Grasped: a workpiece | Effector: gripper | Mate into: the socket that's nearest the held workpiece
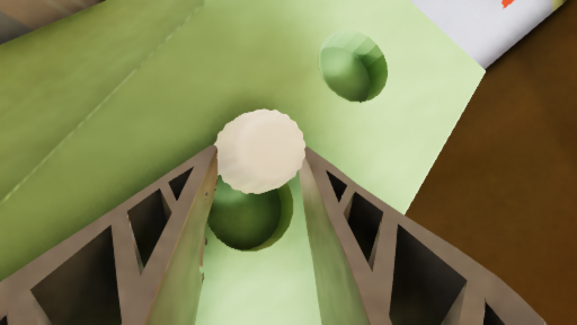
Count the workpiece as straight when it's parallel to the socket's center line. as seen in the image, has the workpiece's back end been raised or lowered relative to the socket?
it's been lowered.
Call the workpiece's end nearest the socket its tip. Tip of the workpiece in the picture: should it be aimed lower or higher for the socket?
lower
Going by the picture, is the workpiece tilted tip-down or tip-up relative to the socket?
tip-up
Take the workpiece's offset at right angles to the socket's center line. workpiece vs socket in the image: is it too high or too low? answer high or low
high
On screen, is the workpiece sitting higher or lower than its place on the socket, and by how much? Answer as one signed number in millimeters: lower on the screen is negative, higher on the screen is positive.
+10 mm
